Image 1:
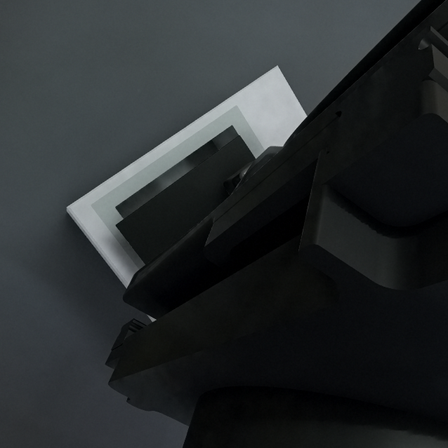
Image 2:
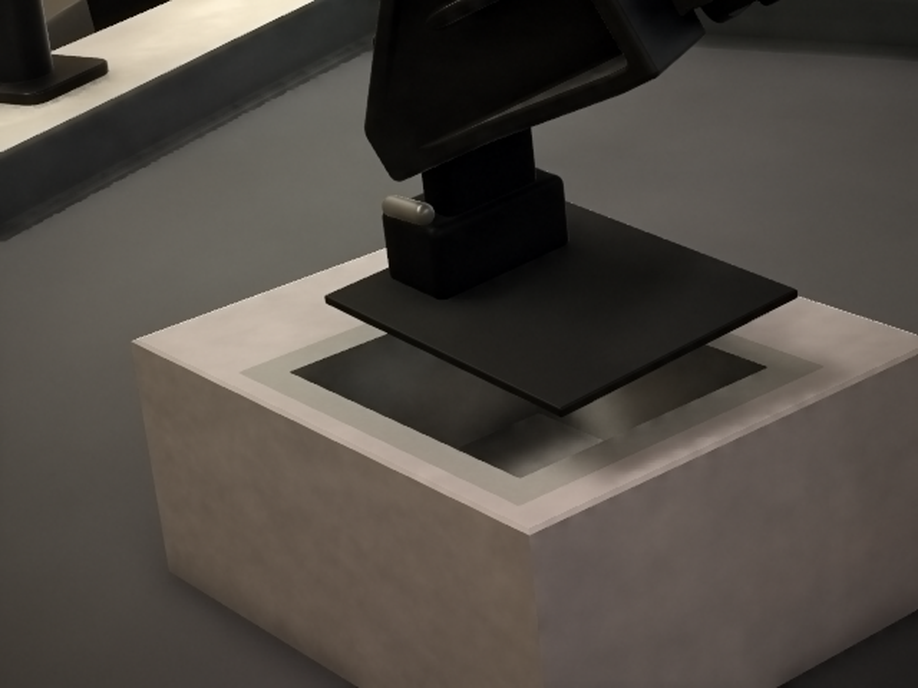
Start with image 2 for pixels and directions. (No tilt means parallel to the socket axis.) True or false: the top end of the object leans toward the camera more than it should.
True
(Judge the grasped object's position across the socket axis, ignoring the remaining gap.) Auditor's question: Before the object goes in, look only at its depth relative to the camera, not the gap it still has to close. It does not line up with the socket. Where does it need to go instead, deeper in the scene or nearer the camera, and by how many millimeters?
Deeper in the scene, 2.7 mm
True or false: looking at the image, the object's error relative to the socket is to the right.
True
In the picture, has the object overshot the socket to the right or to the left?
It has overshot to the right.
